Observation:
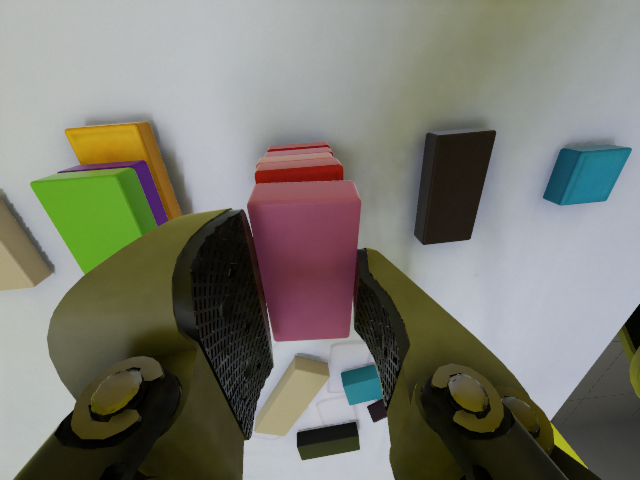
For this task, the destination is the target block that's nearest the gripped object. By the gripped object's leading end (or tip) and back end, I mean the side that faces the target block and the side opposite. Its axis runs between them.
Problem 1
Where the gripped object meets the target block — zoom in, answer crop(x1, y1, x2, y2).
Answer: crop(160, 130, 420, 390)
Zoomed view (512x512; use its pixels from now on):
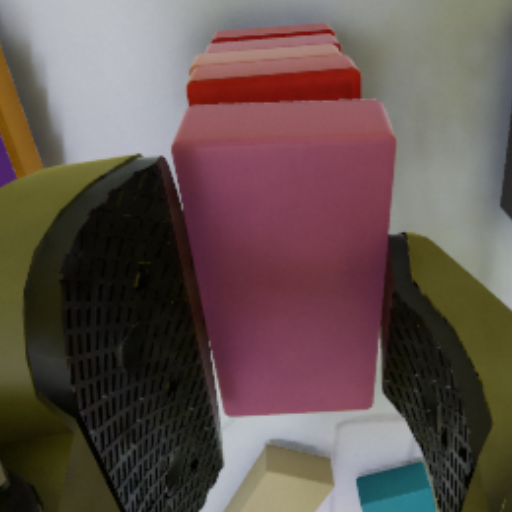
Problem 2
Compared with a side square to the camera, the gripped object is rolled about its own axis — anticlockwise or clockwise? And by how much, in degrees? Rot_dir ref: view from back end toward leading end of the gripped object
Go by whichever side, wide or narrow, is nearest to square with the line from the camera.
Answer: Anticlockwise, 1.3 degrees
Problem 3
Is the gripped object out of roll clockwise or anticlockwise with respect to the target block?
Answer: Clockwise
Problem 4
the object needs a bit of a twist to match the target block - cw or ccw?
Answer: ccw
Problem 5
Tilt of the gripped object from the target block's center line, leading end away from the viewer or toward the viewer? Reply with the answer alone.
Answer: Toward
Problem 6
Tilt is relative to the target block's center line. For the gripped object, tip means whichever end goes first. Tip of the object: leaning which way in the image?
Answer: Right
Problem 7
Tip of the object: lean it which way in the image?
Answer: Left
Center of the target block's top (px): (288, 231)
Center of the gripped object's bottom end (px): (292, 256)
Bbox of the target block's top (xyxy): [181, 66, 366, 356]
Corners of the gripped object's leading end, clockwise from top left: (183, 102), (383, 96), (365, 359), (229, 366)
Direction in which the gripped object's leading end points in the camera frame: [-0.05, -0.59, 0.81]
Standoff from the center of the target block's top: 7.7 mm
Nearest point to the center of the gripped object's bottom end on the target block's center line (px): (290, 253)
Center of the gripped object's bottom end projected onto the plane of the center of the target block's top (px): (289, 234)
